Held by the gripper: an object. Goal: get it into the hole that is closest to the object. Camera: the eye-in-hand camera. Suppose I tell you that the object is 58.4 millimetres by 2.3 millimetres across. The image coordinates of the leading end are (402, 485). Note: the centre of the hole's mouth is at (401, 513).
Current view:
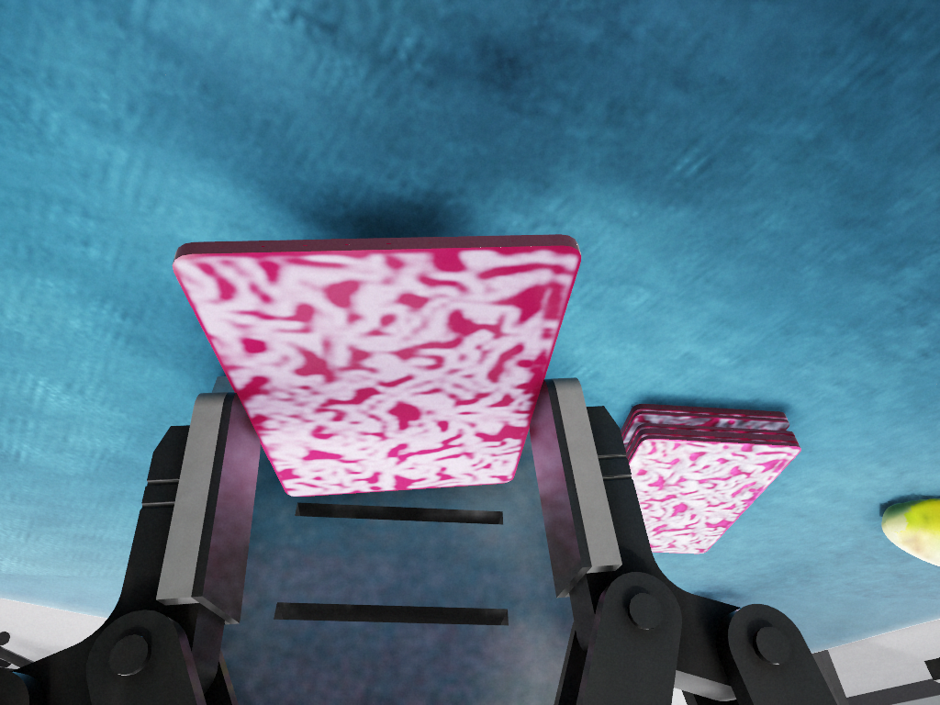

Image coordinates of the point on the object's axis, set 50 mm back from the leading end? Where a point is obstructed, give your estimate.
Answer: (394, 386)
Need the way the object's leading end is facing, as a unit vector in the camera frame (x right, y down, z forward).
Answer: [-0.06, 0.57, 0.82]
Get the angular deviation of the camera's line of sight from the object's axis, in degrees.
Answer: 22 deg
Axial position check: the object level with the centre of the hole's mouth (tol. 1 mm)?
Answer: No
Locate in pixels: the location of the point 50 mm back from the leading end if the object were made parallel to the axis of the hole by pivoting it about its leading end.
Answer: (409, 359)
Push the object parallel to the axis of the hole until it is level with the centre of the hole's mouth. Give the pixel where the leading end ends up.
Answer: (400, 523)
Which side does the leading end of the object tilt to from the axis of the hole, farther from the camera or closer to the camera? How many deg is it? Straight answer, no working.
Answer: Farther, 8 deg
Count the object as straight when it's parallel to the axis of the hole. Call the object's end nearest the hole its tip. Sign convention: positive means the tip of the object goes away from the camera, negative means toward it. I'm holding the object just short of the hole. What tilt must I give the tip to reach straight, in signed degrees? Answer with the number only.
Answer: -8
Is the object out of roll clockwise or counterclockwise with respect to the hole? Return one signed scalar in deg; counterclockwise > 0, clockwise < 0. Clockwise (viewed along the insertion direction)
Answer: 5
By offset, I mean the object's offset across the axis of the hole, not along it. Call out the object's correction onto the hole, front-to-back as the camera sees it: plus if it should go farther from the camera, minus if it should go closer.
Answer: +3.0 mm
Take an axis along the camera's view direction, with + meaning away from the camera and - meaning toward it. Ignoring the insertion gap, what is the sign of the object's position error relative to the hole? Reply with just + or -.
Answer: -
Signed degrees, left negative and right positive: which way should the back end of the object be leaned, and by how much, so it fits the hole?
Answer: +3°
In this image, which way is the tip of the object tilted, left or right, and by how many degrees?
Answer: Right, 3 degrees
